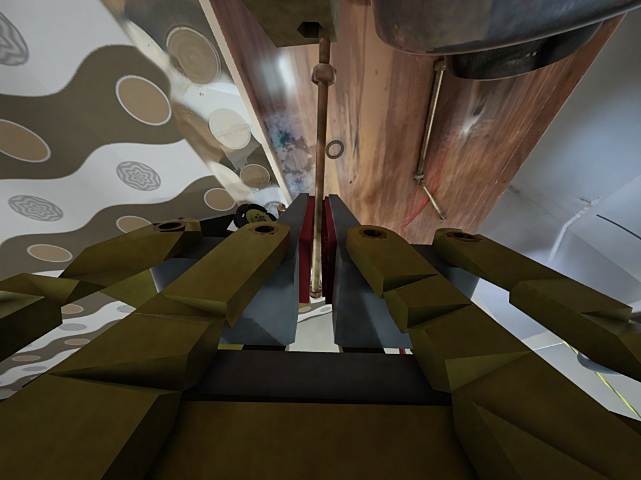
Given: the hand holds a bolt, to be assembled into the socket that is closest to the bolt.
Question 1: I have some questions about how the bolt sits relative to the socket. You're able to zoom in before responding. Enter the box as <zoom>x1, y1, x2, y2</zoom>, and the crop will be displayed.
<zoom>230, 0, 400, 170</zoom>
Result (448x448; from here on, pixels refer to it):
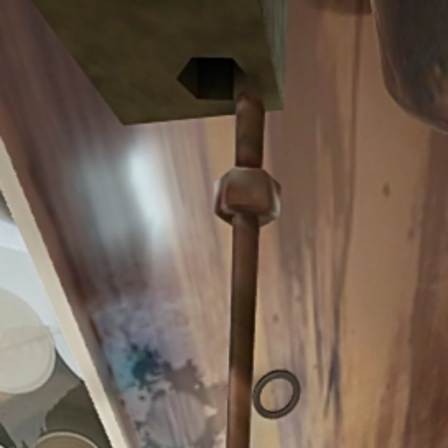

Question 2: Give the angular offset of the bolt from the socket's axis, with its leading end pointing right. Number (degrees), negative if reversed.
1

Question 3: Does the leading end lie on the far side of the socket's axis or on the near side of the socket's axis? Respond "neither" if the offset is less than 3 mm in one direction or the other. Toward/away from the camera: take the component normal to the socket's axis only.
neither

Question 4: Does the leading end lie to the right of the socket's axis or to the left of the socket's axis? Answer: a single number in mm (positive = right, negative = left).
6

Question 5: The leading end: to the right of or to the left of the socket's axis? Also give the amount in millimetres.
right, 6 mm
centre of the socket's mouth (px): [213, 79]
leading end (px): [250, 103]
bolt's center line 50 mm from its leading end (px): [237, 444]
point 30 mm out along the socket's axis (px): [212, 303]
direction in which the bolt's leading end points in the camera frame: [0.04, -0.95, -0.32]
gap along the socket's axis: 3 mm
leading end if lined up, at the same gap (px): [213, 102]
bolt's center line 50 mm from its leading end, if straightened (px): [243, 444]
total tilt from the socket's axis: 1 deg
